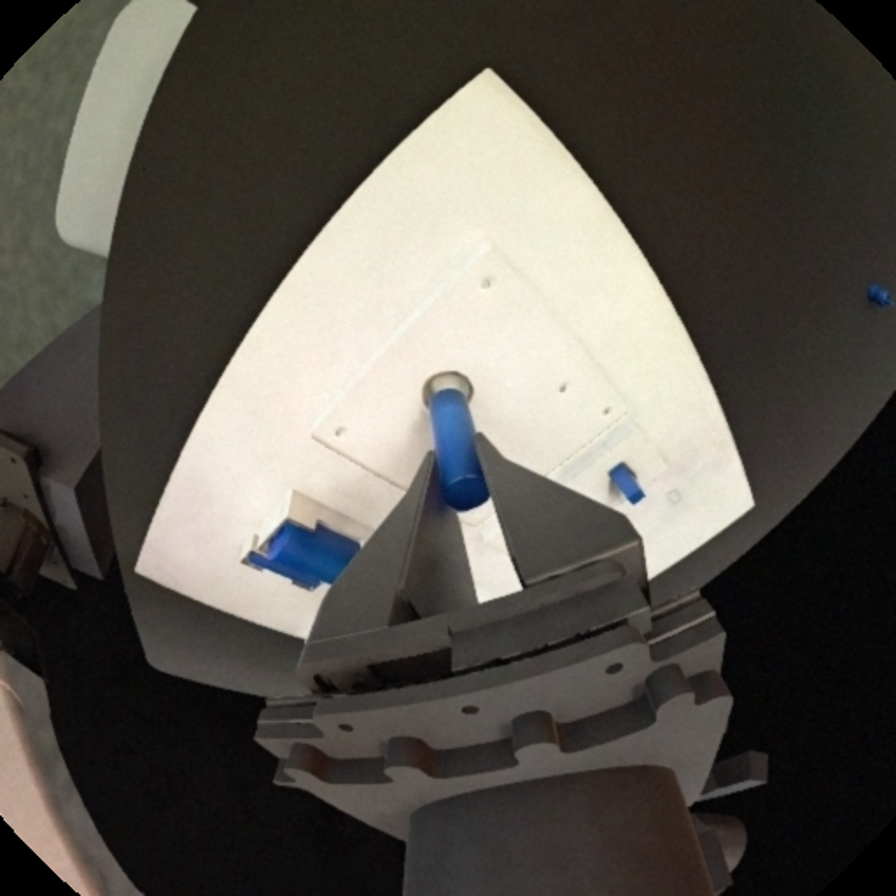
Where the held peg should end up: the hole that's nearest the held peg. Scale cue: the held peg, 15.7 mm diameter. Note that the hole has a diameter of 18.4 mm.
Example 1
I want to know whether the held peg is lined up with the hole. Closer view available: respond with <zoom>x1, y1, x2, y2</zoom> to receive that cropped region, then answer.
<zoom>350, 340, 530, 520</zoom>
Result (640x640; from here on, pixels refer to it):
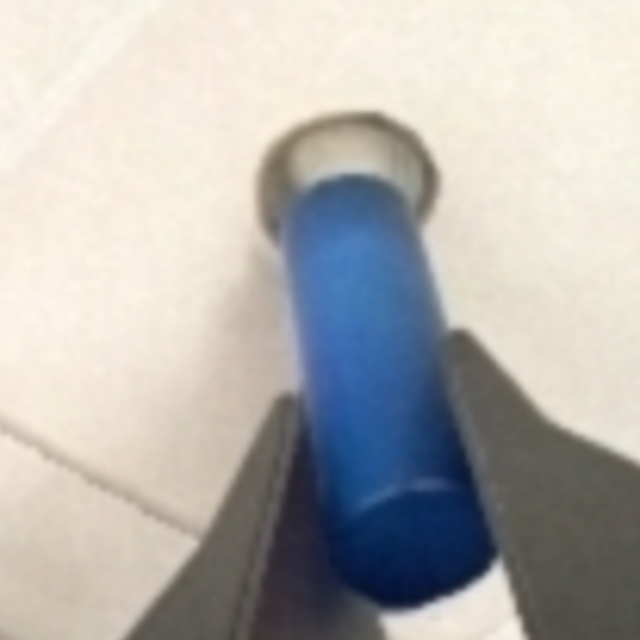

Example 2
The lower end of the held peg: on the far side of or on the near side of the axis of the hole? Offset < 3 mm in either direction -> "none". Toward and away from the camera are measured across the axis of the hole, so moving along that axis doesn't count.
none

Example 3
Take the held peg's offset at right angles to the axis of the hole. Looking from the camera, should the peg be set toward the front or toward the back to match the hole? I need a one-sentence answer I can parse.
It should be set toward the back.

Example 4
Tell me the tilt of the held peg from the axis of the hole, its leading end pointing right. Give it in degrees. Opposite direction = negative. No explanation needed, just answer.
0

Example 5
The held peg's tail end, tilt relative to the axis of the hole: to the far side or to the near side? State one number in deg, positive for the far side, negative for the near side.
0

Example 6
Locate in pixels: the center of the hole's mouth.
(344,191)

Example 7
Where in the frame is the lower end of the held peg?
(348,230)

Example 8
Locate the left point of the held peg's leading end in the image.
(280,245)

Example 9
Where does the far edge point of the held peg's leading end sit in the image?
(360,285)

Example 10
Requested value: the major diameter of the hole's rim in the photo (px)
155 px

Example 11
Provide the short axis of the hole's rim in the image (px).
128 px

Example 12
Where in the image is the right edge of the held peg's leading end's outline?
(416,215)

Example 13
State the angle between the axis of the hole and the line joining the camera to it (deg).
34°

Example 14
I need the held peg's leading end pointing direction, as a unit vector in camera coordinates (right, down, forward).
[-0.12, -0.64, 0.76]

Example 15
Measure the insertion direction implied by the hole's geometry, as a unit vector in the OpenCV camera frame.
[-0.12, -0.65, 0.75]

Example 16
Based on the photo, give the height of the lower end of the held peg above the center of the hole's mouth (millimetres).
10.6 mm

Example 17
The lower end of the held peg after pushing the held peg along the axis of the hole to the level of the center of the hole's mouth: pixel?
(337,180)
